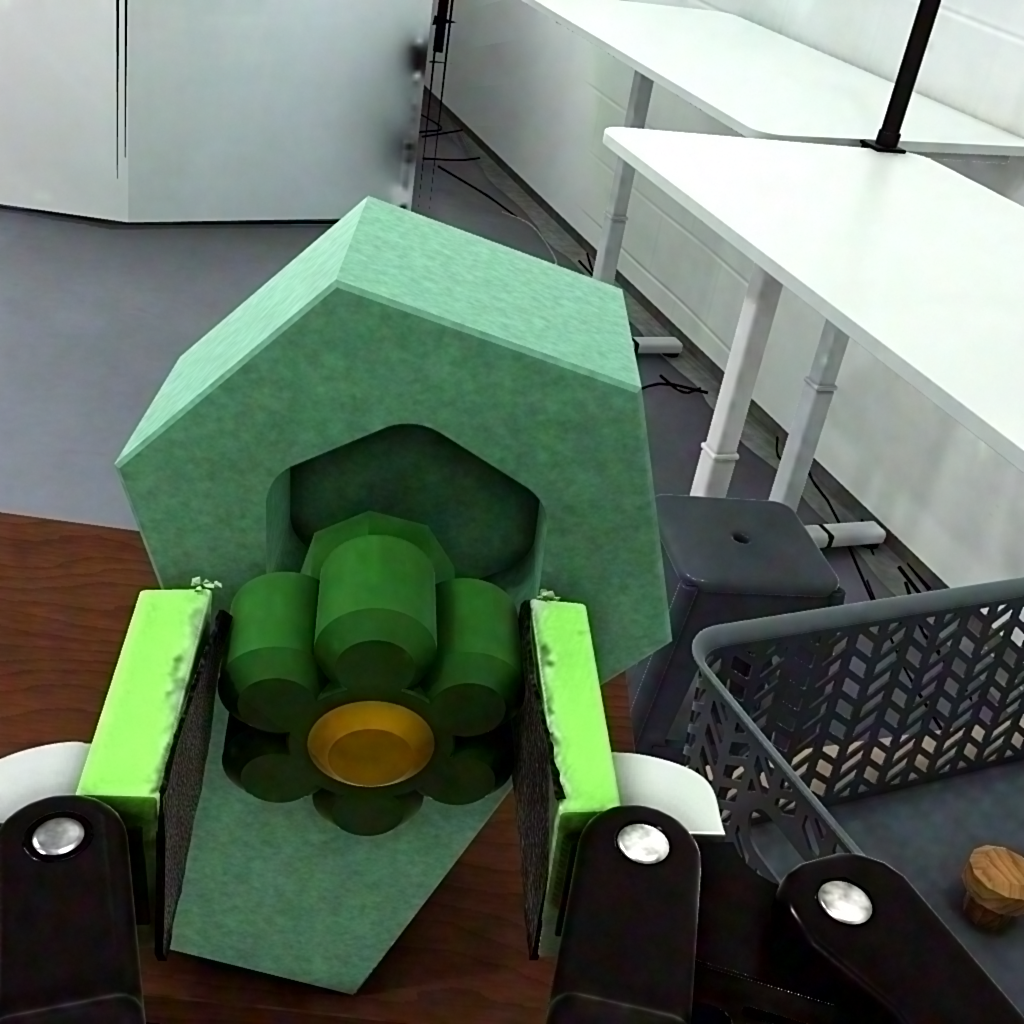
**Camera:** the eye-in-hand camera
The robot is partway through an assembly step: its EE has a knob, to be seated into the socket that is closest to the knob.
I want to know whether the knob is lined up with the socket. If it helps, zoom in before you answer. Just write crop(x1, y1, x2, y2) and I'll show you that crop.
crop(0, 230, 620, 850)
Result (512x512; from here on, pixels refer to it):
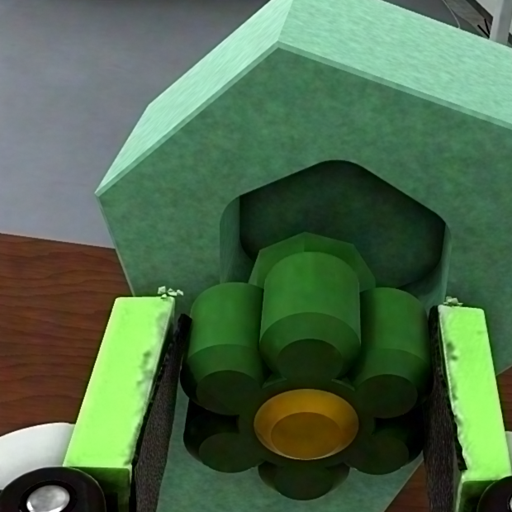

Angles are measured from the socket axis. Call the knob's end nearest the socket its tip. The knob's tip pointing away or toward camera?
toward

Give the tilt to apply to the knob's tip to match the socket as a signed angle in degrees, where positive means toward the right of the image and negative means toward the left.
+6°

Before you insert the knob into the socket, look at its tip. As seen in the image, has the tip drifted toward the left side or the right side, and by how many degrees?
The left side, 6 degrees

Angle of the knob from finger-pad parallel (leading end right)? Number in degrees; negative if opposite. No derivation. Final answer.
0

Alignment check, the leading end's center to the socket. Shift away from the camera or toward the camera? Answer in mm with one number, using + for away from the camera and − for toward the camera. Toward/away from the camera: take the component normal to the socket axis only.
-0.9

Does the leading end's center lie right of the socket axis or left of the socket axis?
Left

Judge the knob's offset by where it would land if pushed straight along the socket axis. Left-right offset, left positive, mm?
3.6 mm

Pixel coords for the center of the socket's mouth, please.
[334, 271]

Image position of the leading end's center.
[311, 281]

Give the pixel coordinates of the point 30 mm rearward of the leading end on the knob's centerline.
[306, 414]

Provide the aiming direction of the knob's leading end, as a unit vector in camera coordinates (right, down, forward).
[-0.07, -0.61, 0.79]

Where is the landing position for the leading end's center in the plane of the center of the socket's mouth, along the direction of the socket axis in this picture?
[312, 272]

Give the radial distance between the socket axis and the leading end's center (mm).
3.7 mm
